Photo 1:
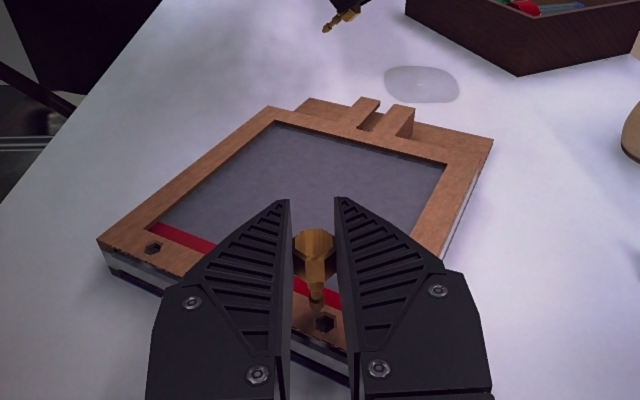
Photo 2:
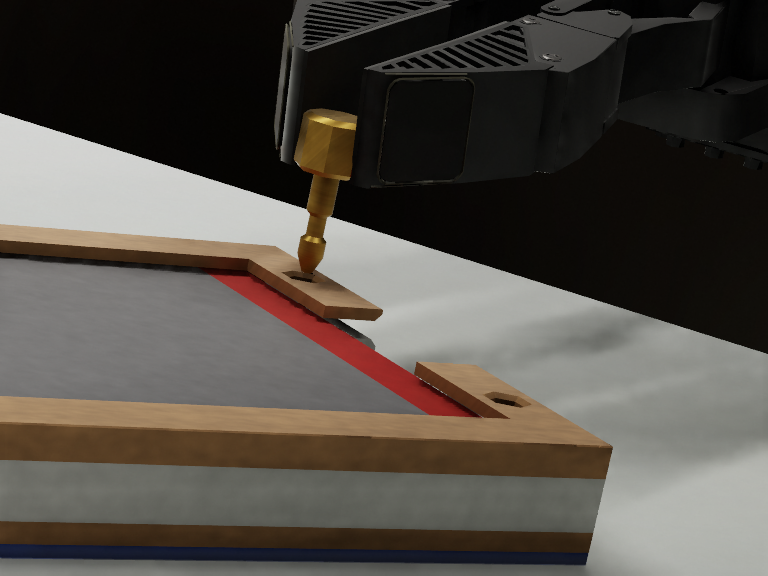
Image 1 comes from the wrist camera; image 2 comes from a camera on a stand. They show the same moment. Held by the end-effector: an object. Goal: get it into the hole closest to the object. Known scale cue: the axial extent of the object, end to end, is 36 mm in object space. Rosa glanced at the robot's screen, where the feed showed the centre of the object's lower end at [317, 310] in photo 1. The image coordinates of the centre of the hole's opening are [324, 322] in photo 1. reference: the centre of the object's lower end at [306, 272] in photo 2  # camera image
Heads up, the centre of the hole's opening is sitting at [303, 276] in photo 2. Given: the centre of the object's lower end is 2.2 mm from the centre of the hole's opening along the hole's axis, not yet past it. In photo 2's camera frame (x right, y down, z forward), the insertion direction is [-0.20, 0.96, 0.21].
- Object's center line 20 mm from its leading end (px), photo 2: [324, 187]
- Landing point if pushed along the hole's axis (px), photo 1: [317, 313]
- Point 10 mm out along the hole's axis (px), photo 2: [312, 234]
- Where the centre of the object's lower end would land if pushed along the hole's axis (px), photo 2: [304, 281]
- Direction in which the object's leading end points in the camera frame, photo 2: [-0.21, 0.95, 0.22]
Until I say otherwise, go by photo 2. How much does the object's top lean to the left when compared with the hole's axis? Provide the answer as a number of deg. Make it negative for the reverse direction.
0
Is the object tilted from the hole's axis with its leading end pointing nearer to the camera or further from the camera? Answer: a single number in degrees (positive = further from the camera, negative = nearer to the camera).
+1
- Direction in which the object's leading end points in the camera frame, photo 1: [0.03, 0.78, 0.63]
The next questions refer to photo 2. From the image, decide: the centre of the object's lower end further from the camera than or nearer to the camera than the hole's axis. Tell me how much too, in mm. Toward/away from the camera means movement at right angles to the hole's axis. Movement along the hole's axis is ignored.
4.8 mm nearer
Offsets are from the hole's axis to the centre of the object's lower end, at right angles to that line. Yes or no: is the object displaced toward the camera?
Yes
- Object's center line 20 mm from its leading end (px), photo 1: [315, 275]
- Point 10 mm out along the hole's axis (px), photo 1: [324, 305]
